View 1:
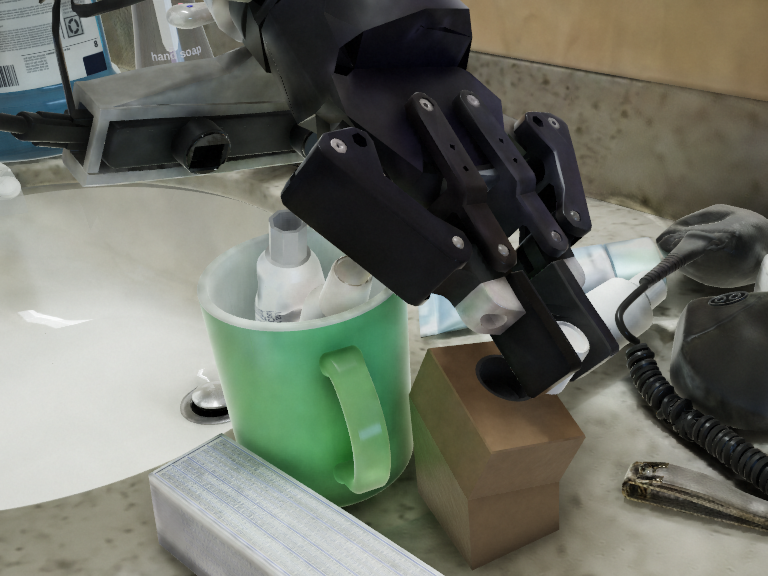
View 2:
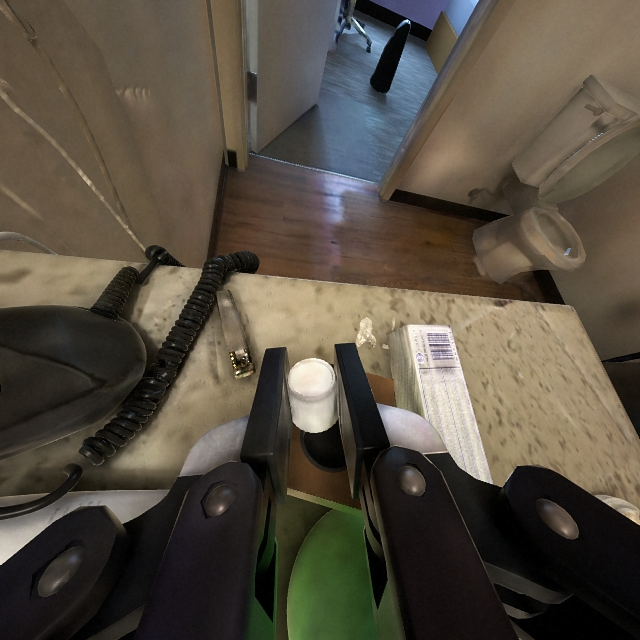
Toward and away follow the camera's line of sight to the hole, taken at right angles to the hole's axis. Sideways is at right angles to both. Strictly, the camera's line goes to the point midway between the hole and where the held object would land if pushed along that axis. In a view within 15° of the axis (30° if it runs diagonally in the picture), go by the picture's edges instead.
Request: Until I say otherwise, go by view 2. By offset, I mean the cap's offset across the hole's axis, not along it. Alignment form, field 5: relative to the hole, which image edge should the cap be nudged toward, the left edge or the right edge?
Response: Right edge
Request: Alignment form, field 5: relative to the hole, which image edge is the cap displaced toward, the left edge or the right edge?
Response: Left edge
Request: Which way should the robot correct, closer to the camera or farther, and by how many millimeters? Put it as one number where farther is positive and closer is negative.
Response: -5.1 mm
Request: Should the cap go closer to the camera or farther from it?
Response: Closer
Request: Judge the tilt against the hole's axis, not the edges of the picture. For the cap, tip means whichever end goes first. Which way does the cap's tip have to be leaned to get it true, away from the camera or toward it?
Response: Away
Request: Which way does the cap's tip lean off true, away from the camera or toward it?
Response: Toward
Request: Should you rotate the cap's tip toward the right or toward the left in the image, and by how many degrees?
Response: Toward the left, 8°
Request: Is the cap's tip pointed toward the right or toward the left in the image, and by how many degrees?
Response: Toward the right, 8°
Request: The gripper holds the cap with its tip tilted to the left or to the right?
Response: The tip is tilted to the right.
